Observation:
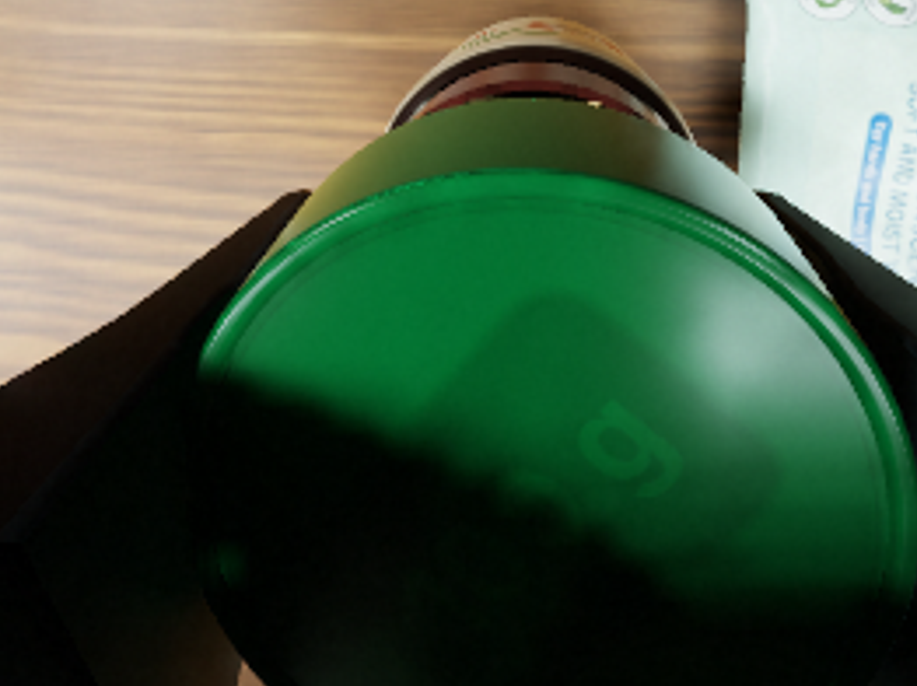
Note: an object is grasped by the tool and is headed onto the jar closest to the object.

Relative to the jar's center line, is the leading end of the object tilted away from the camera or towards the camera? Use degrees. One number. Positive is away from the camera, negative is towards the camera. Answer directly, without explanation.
-3.7
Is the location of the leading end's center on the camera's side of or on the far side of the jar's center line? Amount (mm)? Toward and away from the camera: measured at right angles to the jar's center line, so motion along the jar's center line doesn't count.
0.2 mm to the far side
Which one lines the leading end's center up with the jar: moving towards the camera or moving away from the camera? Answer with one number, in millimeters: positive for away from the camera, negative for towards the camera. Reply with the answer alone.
-0.2
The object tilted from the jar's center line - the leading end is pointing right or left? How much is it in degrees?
0.6 degrees left
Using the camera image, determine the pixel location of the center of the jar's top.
(532, 257)
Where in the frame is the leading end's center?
(532, 370)
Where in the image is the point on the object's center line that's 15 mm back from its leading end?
(529, 475)
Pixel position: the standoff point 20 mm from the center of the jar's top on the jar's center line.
(528, 324)
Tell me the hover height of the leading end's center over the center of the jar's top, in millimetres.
29.5
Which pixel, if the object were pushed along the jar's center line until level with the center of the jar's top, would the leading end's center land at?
(536, 259)
